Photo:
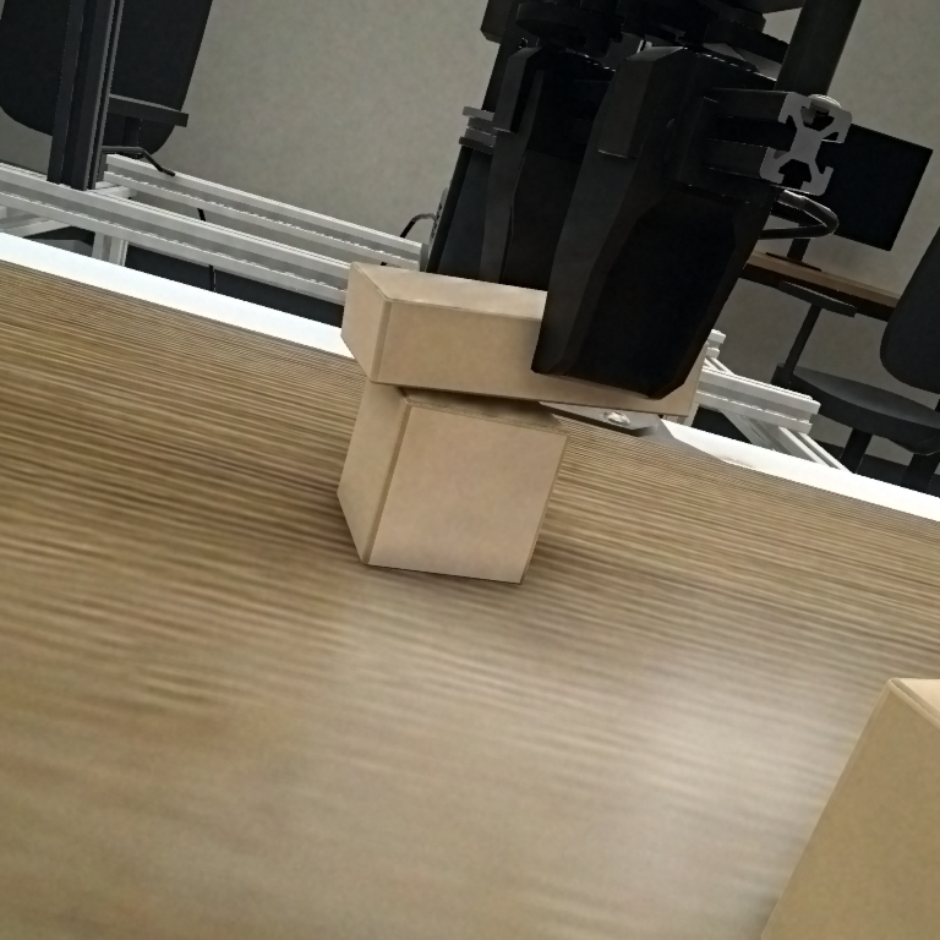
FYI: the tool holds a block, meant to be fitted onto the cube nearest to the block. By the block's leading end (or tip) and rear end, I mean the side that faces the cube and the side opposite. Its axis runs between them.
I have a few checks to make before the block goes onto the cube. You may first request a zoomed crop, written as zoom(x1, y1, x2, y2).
zoom(250, 160, 770, 680)
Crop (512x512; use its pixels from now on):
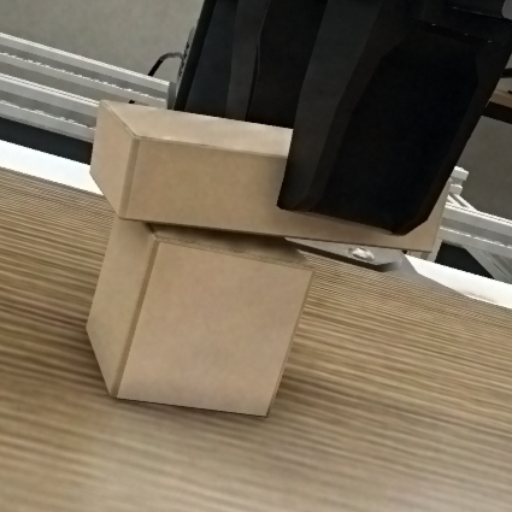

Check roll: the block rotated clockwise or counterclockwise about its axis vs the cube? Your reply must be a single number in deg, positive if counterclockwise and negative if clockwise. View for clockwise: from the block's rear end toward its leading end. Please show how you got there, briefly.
Across its leading end, its midline runs from [102, 195] to [401, 229]
Matched to the cube, that would run from [101, 194] to [402, 230]
So it's rolled about 1° counterclockwise
Answer: 1

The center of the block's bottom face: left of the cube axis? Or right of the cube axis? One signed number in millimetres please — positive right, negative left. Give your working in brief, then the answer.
Leading end at [260, 213], cube at [216, 225]
Gap along the axis ≈ 3.2 mm
Pushed straight on, it lands at [256, 229]
Its miss has a component of 39.4 px right
Scale that way ≈ 5.43 px/mm
Offset = 39.4 / 5.43 = 7.3 mm
Answer: 7.3

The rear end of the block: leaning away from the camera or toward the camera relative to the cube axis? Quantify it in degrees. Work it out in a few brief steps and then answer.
If it were straight, the block would be seen about 78° from end-on
It's seen about 76° from end-on
Its rear end leans 78 - 76 = 2° toward the camera, so its leading end points away from the camera
Answer: toward, 2°

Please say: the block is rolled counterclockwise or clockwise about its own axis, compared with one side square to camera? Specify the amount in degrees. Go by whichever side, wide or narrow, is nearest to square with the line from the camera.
counterclockwise, 23°

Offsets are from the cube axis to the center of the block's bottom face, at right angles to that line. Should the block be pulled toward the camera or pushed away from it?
pulled

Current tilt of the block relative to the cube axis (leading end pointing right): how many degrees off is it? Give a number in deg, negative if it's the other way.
5

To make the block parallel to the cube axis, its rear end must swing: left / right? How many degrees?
right, 5°

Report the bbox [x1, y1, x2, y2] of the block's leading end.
[88, 173, 437, 254]

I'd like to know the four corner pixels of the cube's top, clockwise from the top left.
[119, 186], [265, 217], [321, 269], [153, 236]

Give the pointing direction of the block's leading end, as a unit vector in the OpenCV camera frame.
[-0.20, 0.92, 0.34]

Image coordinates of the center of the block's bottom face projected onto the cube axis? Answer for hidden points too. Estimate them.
[220, 209]

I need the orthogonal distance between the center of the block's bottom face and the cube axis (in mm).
9.7 mm

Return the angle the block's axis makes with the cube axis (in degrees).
5°
